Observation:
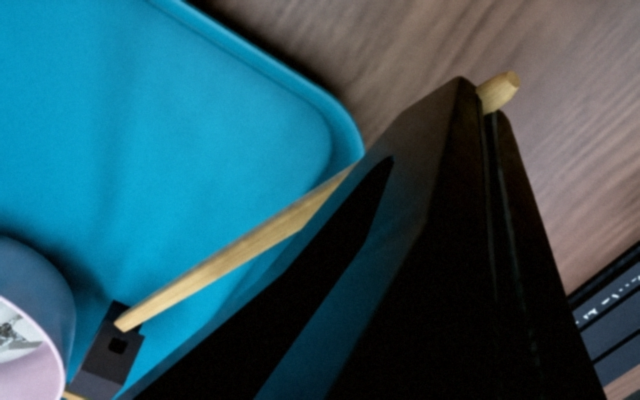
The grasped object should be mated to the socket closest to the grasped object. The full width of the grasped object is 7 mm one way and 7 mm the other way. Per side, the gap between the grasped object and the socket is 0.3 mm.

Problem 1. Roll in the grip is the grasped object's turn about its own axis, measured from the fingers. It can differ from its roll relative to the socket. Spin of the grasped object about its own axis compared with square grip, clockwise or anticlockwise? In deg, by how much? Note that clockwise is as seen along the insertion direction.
11° clockwise
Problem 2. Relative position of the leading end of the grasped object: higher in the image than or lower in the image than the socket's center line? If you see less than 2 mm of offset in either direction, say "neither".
higher
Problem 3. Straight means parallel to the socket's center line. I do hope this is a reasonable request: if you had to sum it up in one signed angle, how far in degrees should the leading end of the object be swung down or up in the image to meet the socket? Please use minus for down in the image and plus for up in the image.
-12°
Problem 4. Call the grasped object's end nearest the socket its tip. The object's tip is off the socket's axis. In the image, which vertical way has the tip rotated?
Up
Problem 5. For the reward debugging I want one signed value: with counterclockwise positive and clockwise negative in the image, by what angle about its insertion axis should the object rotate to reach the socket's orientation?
15°
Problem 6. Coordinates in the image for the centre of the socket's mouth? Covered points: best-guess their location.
[118, 344]
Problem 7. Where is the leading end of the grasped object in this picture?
[123, 322]
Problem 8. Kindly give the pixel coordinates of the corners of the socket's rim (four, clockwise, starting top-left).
[114, 334], [129, 340], [122, 355], [107, 349]
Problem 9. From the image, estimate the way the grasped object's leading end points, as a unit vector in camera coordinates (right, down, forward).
[-0.50, 0.31, 0.81]
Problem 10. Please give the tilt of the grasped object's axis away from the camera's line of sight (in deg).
13
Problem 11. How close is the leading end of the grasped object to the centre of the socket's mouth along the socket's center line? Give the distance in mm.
6.5 mm
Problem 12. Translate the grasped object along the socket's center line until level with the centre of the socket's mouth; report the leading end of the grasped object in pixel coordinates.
[120, 327]
